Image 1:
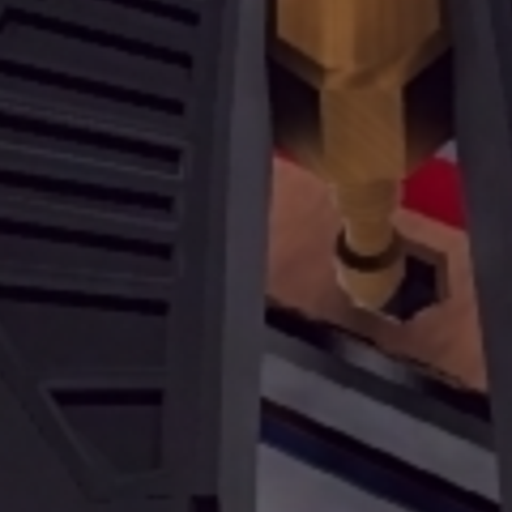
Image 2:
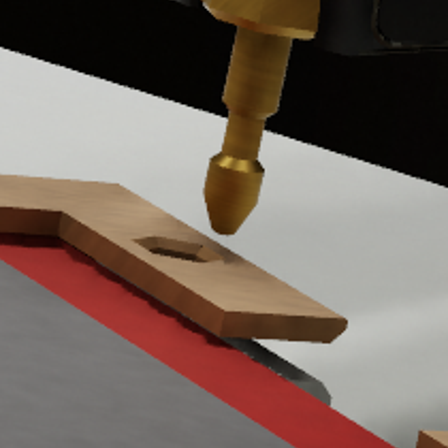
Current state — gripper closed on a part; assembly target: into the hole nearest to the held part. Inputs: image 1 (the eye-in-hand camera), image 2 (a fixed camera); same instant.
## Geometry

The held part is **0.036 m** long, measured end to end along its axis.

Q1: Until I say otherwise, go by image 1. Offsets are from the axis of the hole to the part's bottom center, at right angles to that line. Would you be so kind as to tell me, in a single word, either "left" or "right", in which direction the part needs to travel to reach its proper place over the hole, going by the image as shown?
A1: right
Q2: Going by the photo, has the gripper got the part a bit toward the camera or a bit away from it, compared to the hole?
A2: A bit toward the camera, 4 mm.
